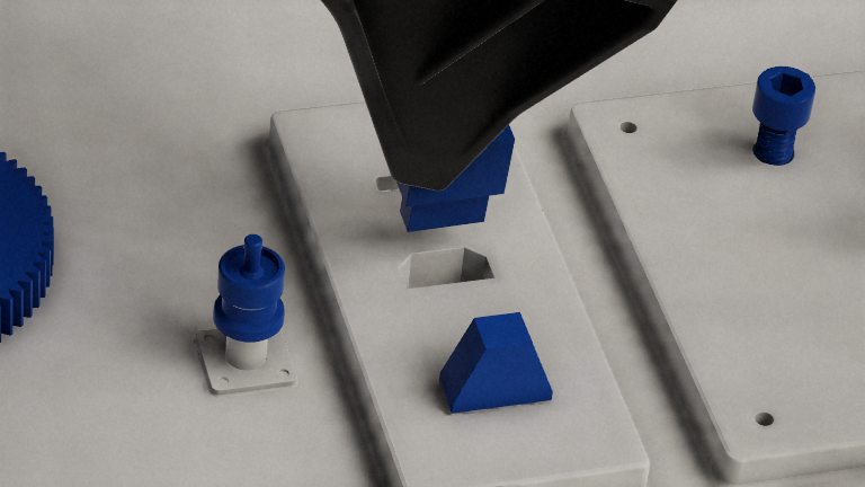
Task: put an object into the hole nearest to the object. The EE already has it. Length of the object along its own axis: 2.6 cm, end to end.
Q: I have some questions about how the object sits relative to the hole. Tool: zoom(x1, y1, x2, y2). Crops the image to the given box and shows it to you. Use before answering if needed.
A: zoom(340, 180, 540, 380)
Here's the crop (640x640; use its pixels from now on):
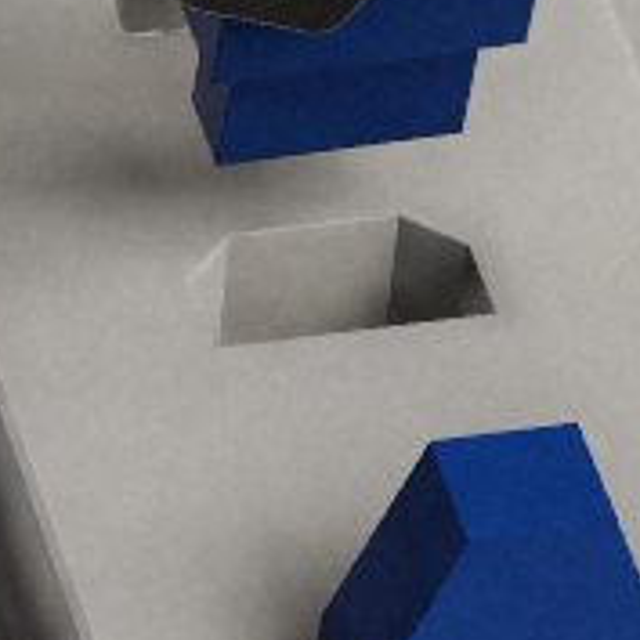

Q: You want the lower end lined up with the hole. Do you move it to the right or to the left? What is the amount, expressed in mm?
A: 2.0 mm right

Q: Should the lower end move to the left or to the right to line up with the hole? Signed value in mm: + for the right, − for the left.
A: 2.0

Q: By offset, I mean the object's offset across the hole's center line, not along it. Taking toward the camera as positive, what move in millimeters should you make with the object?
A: 6.9 mm

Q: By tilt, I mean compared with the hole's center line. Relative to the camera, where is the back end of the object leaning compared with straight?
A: Toward the camera

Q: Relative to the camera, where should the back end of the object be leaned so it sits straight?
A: Away from the camera

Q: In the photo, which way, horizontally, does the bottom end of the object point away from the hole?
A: Left

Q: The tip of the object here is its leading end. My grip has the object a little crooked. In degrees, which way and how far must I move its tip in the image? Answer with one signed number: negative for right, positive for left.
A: -3°
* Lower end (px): x=322, y=104
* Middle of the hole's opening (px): x=335, y=276
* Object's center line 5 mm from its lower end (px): x=332, y=51
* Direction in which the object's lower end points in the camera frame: [-0.12, 0.67, 0.73]
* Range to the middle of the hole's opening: 70.9 cm
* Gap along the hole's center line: 8.4 mm
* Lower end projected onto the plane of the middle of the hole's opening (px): x=312, y=201
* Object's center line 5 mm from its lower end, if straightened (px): x=329, y=46
